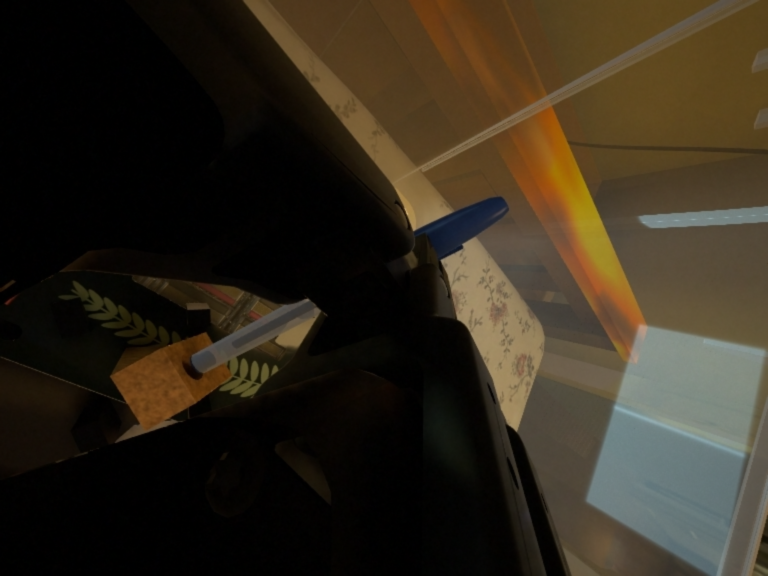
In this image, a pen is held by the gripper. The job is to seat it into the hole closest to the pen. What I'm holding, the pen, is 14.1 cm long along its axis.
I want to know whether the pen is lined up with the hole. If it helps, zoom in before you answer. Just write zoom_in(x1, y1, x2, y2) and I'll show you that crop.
zoom_in(140, 310, 260, 430)
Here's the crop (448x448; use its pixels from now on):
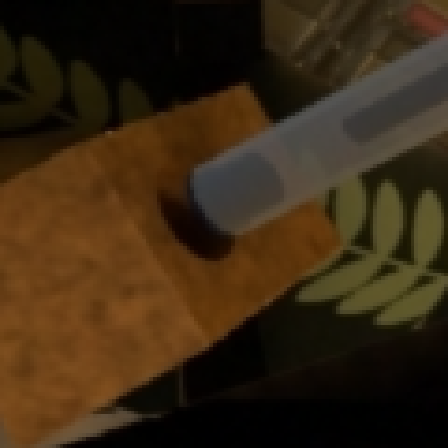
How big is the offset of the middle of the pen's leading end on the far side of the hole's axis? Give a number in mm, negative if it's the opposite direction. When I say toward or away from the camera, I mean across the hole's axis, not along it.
-2.2
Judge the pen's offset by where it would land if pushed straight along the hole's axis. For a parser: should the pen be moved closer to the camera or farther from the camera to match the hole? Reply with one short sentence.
It should be moved farther from the camera.
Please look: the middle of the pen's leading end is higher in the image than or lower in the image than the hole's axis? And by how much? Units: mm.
Lower, 0.1 mm
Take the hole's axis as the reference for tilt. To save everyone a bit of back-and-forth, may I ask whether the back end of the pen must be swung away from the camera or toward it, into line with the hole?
Away
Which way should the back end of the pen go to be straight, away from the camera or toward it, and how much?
Away from the camera, 16 degrees.
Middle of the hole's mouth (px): (196, 211)
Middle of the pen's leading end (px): (209, 205)
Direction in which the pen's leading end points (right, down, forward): [-0.86, 0.43, 0.27]
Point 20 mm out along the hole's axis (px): (341, 130)
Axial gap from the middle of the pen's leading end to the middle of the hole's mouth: 3.1 mm
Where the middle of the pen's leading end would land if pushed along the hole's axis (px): (186, 218)
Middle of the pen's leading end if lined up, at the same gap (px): (218, 198)
